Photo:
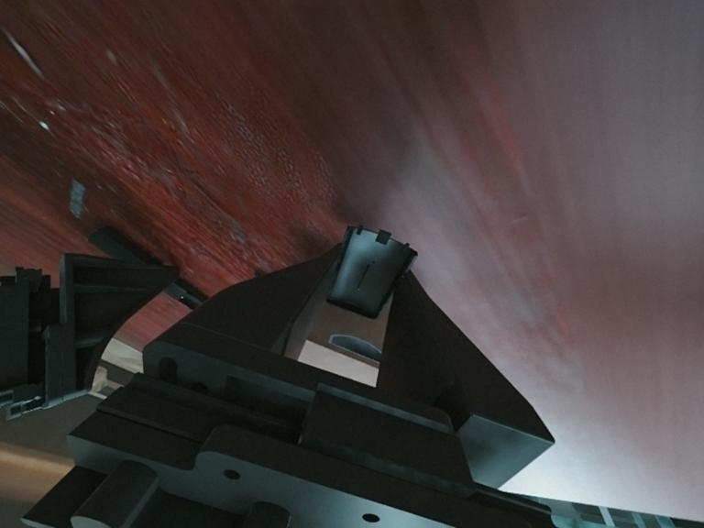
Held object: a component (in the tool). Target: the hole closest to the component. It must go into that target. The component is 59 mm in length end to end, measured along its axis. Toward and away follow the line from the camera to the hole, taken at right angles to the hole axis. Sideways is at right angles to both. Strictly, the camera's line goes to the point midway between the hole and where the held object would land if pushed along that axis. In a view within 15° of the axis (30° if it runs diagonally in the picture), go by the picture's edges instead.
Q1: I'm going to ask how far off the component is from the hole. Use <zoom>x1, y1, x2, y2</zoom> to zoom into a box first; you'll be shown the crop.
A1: <zoom>240, 180, 430, 370</zoom>
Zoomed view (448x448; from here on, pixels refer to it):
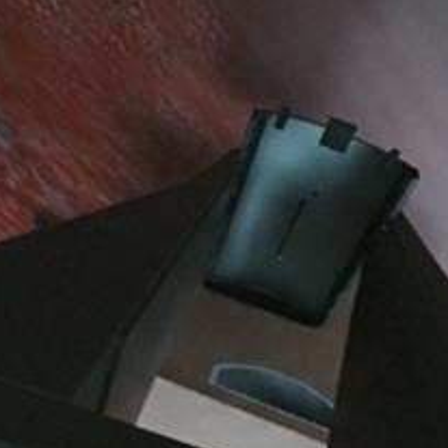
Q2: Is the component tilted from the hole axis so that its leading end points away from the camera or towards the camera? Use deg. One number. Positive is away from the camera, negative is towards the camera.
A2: -1.7
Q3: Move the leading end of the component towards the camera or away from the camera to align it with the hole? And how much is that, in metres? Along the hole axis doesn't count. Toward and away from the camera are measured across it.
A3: towards, 0.0032 m
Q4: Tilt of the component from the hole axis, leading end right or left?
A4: right
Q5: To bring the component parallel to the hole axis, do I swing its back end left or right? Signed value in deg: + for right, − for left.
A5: 3.7
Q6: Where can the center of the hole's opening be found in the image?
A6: (281, 392)
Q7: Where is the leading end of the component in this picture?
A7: (261, 301)
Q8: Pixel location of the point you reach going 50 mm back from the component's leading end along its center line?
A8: (326, 161)
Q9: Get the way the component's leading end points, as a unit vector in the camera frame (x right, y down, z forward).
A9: [-0.28, 0.73, 0.63]
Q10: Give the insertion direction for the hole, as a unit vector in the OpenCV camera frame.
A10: [-0.32, 0.68, 0.66]
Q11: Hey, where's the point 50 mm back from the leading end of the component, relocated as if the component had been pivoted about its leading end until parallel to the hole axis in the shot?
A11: (336, 172)
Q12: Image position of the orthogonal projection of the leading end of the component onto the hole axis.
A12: (313, 351)
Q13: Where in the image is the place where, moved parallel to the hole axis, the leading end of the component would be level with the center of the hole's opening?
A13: (235, 346)
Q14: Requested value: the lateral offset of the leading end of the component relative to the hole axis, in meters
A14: 0.0193 m
